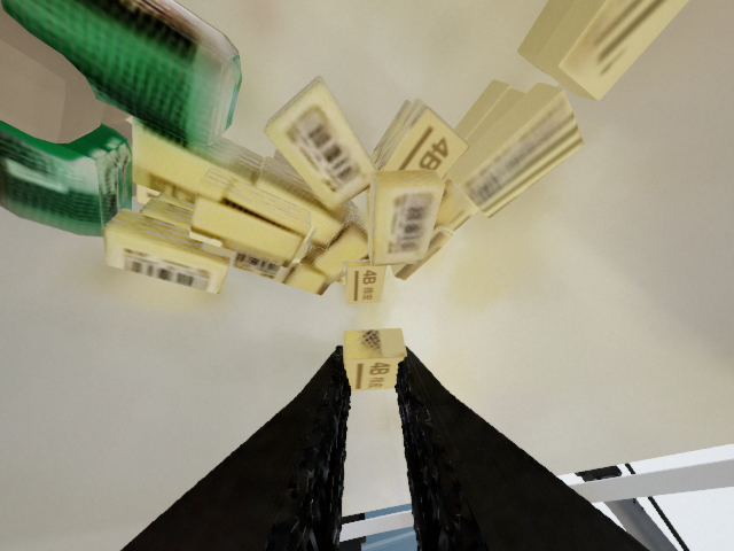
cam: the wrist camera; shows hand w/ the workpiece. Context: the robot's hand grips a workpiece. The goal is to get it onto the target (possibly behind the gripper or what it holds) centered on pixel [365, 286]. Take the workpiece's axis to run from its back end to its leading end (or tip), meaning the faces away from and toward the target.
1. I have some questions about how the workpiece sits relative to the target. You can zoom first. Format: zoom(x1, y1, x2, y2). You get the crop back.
zoom(270, 240, 440, 410)
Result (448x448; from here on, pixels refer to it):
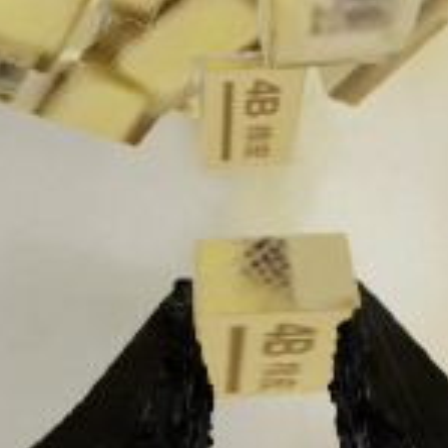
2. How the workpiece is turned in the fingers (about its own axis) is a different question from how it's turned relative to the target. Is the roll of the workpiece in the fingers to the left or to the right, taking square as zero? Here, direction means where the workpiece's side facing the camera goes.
Right
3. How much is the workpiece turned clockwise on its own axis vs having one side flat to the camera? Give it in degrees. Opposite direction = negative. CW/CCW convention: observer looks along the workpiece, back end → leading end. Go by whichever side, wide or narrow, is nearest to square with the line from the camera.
6
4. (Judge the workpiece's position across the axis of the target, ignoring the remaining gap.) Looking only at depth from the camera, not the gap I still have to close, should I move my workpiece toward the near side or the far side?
Toward the near side.
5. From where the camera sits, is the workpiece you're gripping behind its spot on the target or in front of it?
Behind
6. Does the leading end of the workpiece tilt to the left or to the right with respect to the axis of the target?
Right
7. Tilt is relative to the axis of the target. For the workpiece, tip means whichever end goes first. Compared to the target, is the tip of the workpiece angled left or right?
Right.
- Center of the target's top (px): [250, 122]
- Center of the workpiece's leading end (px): [263, 287]
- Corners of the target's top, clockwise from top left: [199, 69], [310, 63], [293, 166], [200, 173]
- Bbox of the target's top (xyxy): [199, 63, 310, 173]
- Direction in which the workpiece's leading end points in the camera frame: [-0.08, -0.73, 0.68]
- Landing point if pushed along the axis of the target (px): [240, 138]
